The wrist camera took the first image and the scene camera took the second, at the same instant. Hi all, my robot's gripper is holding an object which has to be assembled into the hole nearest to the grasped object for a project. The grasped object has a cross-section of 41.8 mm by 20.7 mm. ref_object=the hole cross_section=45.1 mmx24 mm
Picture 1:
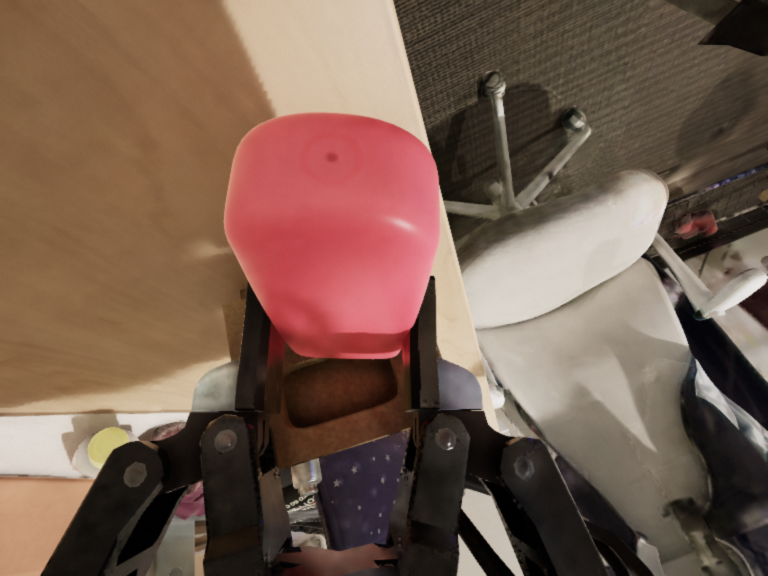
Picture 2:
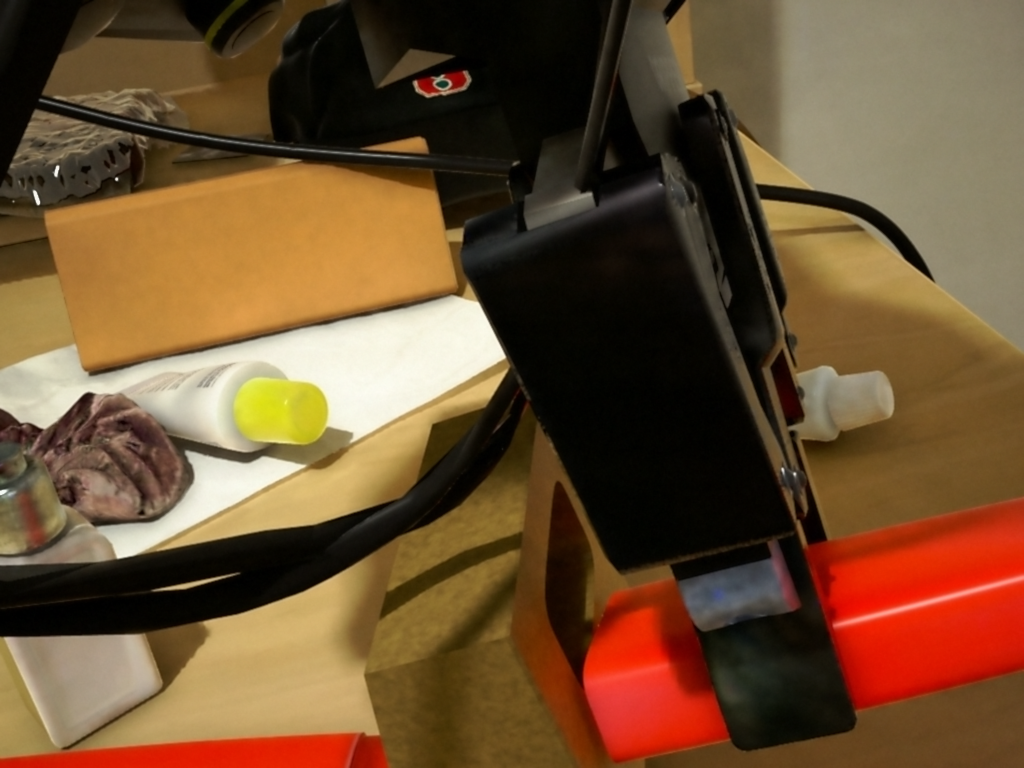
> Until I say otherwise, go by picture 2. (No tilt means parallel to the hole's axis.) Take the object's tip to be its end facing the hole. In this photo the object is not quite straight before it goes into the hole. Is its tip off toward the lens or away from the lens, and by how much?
Away from the lens, 3°

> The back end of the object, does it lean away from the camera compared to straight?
No

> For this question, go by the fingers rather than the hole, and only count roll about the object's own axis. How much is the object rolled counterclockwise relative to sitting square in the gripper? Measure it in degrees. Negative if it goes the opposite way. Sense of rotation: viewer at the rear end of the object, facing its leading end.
-1

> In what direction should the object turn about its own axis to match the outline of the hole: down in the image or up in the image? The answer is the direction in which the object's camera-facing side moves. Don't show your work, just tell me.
Down

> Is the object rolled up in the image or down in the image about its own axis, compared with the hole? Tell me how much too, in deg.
Up, 17 degrees

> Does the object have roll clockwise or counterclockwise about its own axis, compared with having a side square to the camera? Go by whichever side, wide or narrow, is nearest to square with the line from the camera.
Counterclockwise

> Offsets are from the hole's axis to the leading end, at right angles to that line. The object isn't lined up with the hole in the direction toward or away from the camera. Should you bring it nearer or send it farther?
Nearer

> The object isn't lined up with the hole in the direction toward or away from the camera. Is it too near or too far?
Too far
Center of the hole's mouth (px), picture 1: [337, 383]
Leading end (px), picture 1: [347, 331]
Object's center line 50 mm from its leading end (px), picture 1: [343, 291]
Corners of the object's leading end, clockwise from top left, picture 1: [295, 304], [400, 308], [400, 360], [290, 357]
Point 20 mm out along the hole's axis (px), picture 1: [331, 378]
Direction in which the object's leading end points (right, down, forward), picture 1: [-0.07, 0.33, 0.94]
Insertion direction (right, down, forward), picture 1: [-0.02, 0.33, 0.94]
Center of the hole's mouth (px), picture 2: [571, 579]
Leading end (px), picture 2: [615, 671]
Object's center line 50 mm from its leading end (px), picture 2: [871, 612]
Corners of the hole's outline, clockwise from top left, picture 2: [555, 467], [595, 555], [590, 705], [541, 609]
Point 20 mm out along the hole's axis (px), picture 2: [668, 553]
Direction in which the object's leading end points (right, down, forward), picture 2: [-0.91, 0.29, 0.31]
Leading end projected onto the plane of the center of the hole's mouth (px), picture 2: [602, 675]
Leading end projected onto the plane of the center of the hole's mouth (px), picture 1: [347, 333]
